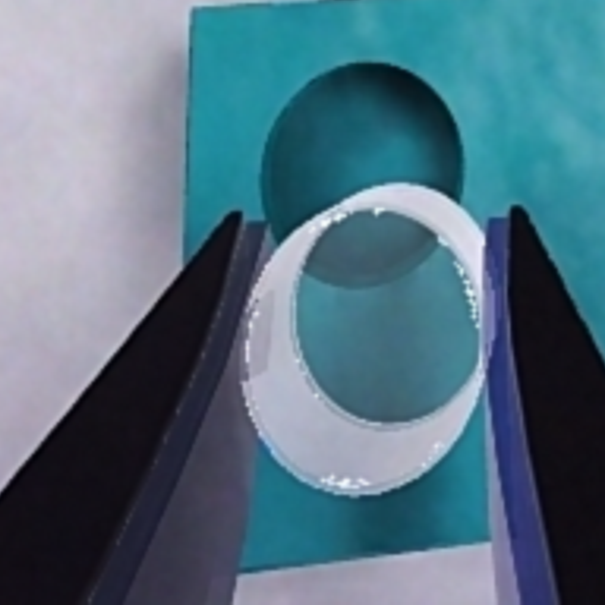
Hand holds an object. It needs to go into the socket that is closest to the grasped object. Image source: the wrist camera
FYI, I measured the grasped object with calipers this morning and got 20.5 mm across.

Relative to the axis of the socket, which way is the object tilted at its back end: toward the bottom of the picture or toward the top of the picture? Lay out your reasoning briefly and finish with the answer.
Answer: Leading end at x=394, y=302
20 mm back along its center line: x=370, y=333
If it were straight, that would be at x=393, y=350
The difference has a component of 17.6 px toward the top of the picture
At about 14.52 px/mm, that's 17.6 / 14.52 = 1.2 mm
Its back end leans asin(1.2 / 20) = 3° that way, so its leading end points toward the bottom of the picture
Answer: Up

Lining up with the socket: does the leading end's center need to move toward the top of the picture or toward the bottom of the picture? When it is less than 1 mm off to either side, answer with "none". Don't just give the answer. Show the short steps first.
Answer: Leading end at x=394, y=302, socket at x=363, y=171
Gap along the axis ≈ 8.4 mm
Pushed straight in, it lands at x=395, y=287
Its miss has a component of 116.4 px toward the bottom of the picture
Scale that way ≈ 10.78 px/mm
Offset = 116.4 / 10.78 = 10.8 mm
Answer: Up

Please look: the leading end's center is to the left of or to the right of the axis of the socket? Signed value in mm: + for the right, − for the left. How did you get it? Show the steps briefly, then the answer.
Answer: Leading end at x=394, y=302, socket at x=363, y=171
Gap along the axis ≈ 8.4 mm
Pushed straight in, it lands at x=395, y=287
Its miss has a component of 37.0 px to the right
Scale that way ≈ 9.53 px/mm
Offset = 37.0 / 9.53 = 3.9 mm
Answer: +3.9

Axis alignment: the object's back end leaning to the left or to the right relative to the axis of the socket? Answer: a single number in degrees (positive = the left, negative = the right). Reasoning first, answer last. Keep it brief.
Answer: Leading end at x=394, y=302
20 mm back along its center line: x=370, y=333
If it were straight, that would be at x=393, y=350
The difference has a component of 23.3 px to the left
At about 12.41 px/mm, that's 23.3 / 12.41 = 1.9 mm
Its back end leans asin(1.9 / 20) = 5° that way, so its leading end points to the right
Answer: +5

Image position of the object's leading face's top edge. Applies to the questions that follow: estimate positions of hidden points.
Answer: x=399, y=183
